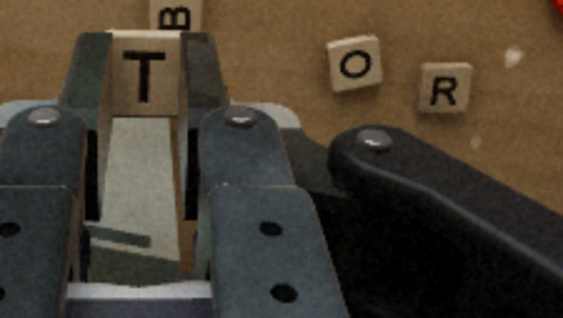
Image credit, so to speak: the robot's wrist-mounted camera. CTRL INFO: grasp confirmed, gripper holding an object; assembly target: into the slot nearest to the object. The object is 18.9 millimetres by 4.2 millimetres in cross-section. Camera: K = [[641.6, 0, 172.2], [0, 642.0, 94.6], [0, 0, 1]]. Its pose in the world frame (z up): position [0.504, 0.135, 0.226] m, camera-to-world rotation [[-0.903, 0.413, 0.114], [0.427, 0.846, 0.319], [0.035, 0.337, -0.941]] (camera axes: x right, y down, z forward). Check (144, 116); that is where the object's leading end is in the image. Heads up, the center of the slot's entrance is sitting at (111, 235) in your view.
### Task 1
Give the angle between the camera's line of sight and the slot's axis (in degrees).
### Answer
58°
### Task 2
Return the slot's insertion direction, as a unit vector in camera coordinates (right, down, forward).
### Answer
[-0.24, 0.92, 0.32]
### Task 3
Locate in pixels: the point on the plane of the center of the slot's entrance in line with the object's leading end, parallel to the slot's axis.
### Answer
(112, 249)
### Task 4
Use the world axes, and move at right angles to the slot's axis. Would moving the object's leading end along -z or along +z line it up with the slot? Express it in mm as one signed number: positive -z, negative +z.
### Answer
6
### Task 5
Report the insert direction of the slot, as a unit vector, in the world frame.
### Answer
[0.63, 0.78, 0.00]
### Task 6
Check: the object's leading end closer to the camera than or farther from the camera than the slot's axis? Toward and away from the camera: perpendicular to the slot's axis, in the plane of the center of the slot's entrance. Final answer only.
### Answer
closer
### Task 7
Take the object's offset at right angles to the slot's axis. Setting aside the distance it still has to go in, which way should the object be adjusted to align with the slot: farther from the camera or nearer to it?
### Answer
Farther
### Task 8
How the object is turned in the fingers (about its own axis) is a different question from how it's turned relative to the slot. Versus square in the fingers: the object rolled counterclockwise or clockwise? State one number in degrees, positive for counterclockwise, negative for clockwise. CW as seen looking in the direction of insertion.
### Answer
0
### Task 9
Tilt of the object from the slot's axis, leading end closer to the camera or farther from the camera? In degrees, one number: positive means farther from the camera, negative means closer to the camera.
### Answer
-3
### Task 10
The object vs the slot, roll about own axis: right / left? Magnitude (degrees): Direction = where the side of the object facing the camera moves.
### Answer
left, 1°
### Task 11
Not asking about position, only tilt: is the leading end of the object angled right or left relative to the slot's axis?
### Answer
right
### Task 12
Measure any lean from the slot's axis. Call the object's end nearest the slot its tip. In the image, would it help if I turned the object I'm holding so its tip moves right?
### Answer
No
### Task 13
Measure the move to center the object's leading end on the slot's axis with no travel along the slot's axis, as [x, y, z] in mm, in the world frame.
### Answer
[0.4, -0.3, -6.2]
